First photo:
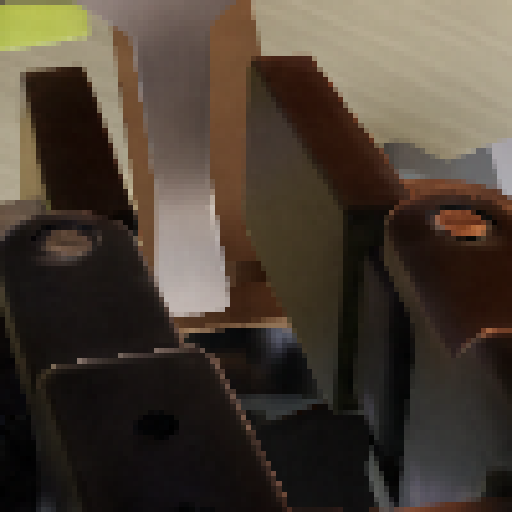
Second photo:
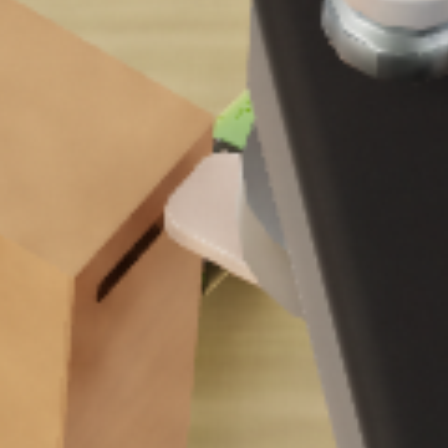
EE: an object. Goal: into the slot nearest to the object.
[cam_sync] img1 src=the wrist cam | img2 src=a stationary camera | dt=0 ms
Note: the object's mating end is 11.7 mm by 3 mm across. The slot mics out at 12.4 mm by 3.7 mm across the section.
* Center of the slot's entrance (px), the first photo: (234, 272)
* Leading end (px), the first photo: (192, 306)
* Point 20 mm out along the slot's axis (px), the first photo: (235, 232)
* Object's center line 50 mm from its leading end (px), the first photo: (183, 200)
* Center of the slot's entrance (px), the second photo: (131, 257)
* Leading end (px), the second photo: (184, 185)
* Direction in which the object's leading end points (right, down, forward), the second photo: [-0.81, -0.49, 0.32]
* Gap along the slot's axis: 1 mm
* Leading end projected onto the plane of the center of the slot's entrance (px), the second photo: (176, 180)
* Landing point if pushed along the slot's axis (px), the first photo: (192, 308)
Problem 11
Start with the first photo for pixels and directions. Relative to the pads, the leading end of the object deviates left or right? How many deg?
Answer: Right, 10°
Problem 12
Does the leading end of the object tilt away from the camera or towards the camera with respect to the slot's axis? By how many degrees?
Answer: 0°
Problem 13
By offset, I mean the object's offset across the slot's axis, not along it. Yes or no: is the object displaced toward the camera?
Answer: Yes
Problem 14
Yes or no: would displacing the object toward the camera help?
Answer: No
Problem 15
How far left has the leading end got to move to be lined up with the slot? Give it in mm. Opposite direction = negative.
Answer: -7
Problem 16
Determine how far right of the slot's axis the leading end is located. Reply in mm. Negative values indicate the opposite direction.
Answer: -7
